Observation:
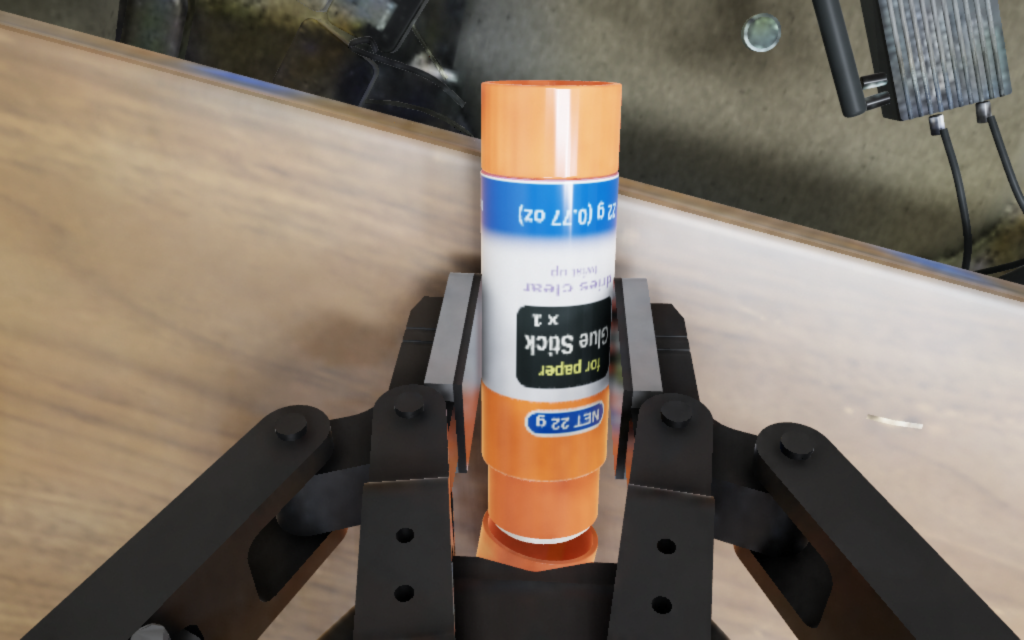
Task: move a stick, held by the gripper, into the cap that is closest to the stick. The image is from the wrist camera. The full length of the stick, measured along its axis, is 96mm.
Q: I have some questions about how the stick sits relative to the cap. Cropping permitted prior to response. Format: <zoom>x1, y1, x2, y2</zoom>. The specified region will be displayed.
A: <zoom>310, 120, 830, 640</zoom>
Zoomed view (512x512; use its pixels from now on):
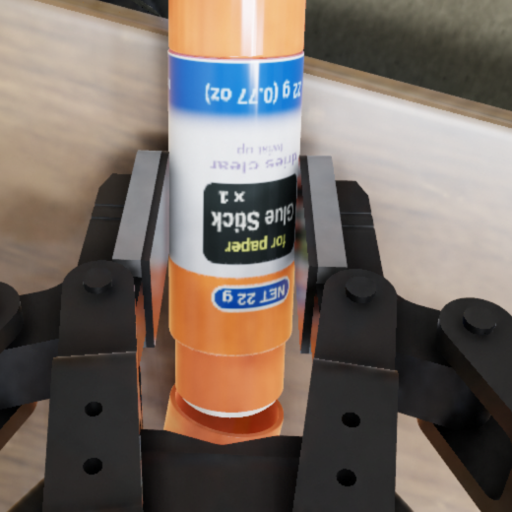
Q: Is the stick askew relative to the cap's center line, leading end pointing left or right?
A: Right
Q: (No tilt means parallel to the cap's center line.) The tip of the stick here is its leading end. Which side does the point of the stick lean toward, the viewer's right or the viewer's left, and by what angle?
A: The viewer's right, 9°
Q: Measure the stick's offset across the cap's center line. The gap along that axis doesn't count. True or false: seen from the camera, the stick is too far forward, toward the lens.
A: True
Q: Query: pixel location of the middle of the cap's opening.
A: (227, 402)
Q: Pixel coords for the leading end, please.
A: (229, 392)
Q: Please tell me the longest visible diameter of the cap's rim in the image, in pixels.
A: 106 px
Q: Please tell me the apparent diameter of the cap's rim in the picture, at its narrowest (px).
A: 56 px
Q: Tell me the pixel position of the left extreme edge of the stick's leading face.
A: (180, 388)
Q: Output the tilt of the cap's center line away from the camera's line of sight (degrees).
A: 59°
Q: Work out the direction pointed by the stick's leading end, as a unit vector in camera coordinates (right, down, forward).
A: [-0.01, 0.95, 0.30]
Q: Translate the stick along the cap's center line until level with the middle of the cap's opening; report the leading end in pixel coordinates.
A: (225, 410)
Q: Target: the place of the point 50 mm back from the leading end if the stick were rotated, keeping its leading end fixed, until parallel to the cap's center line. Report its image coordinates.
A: (272, 189)
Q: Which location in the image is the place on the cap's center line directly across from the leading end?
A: (231, 384)
